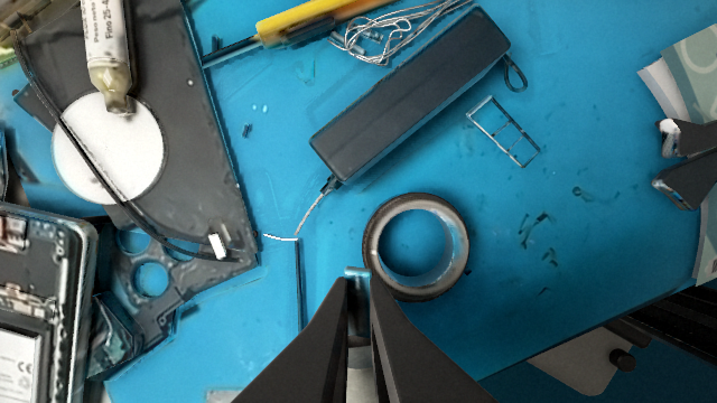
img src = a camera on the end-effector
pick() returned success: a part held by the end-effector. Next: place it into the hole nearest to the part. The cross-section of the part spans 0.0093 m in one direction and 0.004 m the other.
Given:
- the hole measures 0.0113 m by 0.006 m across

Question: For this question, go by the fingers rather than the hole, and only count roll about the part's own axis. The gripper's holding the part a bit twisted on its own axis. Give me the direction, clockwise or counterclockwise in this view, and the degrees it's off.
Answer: Clockwise, 15°

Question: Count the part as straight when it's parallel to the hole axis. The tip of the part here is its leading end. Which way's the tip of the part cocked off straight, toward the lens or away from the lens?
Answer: Away

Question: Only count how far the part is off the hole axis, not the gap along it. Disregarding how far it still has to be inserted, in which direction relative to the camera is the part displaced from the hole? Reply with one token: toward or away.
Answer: toward

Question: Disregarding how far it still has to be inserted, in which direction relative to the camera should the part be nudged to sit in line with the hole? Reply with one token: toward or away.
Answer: away

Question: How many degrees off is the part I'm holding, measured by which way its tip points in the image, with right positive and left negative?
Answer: -5°

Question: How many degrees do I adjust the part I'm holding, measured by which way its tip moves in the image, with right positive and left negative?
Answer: 5°

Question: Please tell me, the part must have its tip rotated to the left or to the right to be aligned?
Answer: To the right.

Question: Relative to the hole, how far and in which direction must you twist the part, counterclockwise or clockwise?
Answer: Twist it 17° counterclockwise.

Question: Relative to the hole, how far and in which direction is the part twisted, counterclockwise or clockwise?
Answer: It's twisted 17° clockwise.
